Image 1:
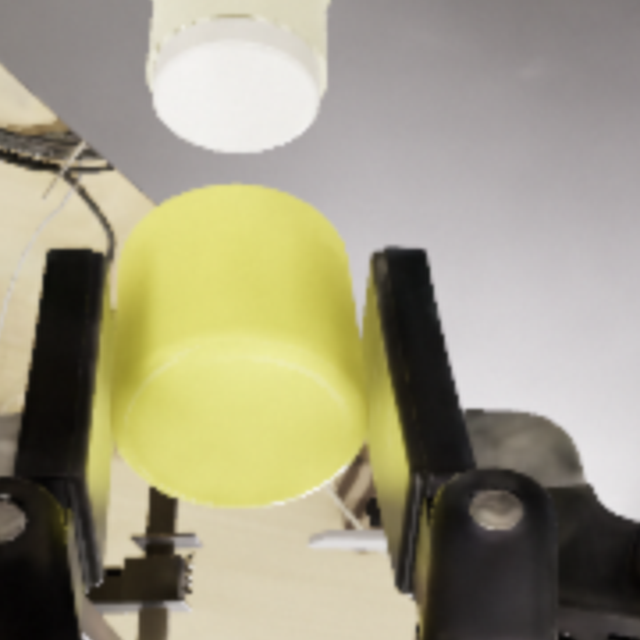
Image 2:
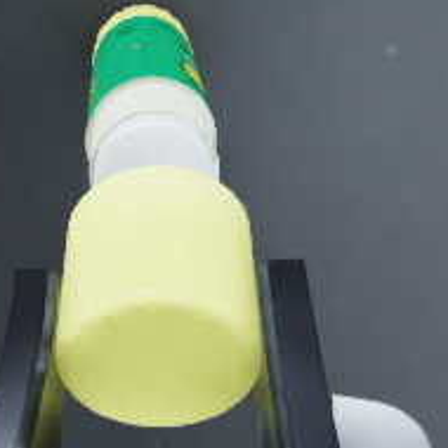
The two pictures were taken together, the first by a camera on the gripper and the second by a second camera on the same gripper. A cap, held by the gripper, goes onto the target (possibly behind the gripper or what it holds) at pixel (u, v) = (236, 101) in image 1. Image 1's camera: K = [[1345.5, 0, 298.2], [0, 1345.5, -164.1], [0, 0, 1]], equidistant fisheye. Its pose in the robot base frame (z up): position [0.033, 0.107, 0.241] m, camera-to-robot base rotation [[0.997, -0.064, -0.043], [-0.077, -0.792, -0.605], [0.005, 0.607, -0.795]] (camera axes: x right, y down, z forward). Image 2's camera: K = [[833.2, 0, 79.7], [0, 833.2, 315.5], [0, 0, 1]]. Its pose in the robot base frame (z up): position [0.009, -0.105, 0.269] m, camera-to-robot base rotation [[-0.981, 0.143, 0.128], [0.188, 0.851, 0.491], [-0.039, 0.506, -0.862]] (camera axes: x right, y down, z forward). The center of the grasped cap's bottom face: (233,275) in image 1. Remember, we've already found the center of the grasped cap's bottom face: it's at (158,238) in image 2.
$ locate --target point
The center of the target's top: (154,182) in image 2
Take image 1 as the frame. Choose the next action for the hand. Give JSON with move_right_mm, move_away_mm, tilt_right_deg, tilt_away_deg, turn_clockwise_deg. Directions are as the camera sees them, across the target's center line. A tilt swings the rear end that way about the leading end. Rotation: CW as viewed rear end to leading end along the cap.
{"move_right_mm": -0.5, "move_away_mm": -1.5, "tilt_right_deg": -3, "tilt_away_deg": 16, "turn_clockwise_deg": 0}
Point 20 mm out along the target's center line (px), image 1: (232,210)
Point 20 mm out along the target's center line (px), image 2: (158,222)
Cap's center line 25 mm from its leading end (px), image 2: (157,348)
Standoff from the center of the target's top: 29.9 mm
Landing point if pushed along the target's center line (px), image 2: (151,175)
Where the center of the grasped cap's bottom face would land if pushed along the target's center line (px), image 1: (239,108)
